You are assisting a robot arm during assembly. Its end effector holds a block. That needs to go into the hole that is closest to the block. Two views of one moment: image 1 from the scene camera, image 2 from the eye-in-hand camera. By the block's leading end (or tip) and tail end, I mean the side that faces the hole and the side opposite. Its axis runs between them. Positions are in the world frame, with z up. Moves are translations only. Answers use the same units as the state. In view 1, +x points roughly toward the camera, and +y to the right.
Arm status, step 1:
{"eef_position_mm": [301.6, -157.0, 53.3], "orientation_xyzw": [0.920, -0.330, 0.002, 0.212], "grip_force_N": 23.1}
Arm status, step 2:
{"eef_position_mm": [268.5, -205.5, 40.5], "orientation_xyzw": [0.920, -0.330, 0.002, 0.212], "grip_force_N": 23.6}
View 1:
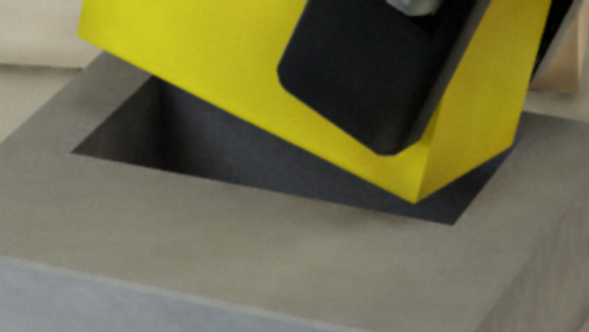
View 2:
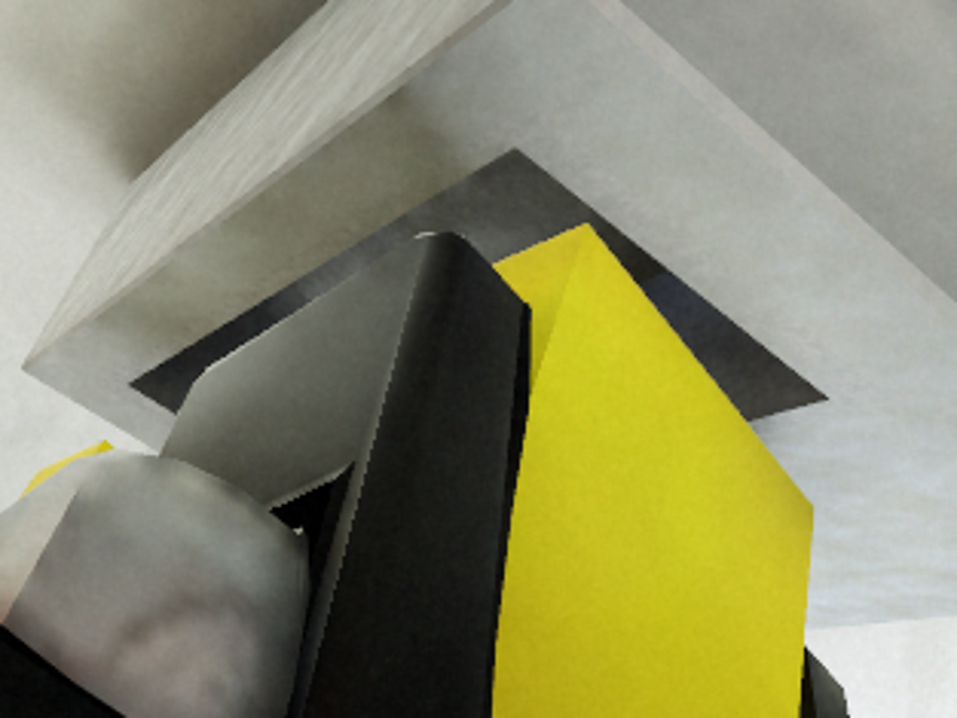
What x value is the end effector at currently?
268.5
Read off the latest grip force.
23.6 N
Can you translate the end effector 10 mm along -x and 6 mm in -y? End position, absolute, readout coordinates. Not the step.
[258.5, -211.5, 40.5]
